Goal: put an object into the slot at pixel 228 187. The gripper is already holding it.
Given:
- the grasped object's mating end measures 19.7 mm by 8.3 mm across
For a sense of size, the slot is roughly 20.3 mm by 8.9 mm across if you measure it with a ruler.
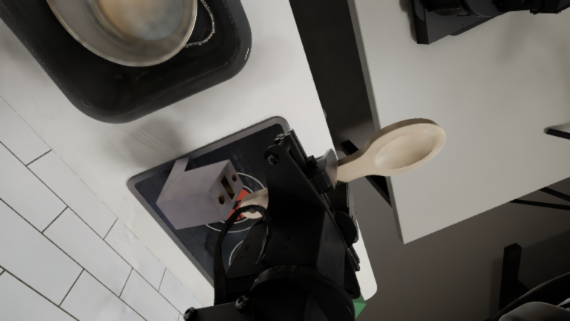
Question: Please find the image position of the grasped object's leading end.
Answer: (242, 210)
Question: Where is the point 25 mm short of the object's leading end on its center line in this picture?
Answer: (269, 199)
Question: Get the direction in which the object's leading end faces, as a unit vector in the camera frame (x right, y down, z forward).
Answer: [-0.88, 0.38, 0.28]
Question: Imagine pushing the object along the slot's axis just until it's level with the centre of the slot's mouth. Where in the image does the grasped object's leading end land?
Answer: (228, 213)
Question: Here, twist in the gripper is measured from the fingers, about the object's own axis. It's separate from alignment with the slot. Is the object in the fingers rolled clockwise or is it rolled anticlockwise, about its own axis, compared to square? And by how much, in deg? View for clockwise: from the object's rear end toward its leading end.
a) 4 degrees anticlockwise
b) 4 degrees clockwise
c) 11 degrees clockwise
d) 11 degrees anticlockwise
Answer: d
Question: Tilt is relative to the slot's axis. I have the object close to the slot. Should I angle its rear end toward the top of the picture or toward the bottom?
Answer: Bottom
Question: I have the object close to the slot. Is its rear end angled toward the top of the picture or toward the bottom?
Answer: Top
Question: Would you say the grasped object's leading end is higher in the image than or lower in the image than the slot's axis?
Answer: Lower
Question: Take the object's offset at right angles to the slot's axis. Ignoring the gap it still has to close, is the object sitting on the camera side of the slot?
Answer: Yes
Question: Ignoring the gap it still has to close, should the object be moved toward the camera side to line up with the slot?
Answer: No
